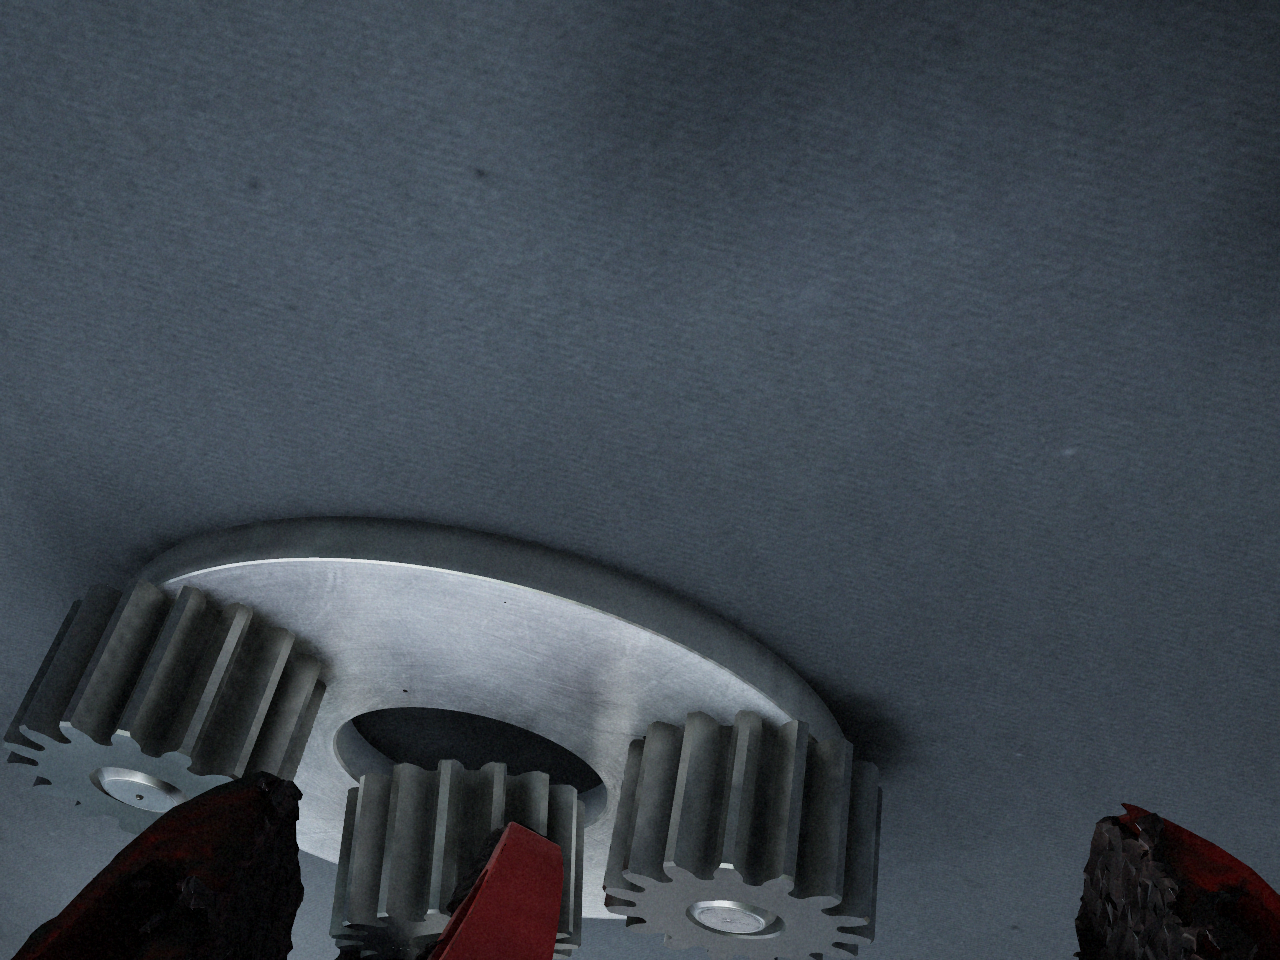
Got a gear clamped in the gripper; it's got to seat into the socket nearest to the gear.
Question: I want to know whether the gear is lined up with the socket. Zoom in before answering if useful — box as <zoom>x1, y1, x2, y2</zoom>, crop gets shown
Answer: <zoom>130, 440, 650, 960</zoom>
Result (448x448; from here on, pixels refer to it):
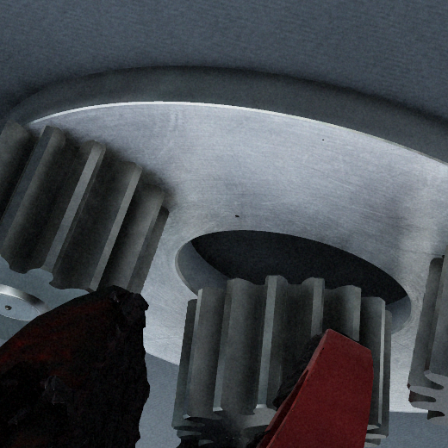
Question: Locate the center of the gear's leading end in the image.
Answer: (290, 310)
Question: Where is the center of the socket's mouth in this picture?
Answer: (293, 290)
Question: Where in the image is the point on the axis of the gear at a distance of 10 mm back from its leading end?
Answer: (286, 357)
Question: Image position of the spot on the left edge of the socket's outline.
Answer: (176, 261)
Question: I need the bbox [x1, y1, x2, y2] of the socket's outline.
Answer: [177, 231, 411, 340]
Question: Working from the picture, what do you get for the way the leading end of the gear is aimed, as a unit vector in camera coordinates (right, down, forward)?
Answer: [0.00, -0.84, 0.54]
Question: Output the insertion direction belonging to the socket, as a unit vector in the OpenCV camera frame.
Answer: [0.16, -0.78, 0.60]
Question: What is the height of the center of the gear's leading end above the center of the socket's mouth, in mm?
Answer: 4.6
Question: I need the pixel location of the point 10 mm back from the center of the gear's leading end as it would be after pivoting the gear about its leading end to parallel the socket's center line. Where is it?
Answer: (278, 355)
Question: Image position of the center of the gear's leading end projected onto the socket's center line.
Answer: (288, 310)
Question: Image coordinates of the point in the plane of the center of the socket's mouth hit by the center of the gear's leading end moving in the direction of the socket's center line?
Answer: (295, 290)
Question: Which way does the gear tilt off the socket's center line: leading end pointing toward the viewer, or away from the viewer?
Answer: toward
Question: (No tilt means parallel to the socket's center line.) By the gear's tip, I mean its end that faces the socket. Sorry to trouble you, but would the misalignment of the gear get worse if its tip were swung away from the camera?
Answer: No
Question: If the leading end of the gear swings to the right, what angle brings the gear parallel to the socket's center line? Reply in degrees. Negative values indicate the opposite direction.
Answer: 10
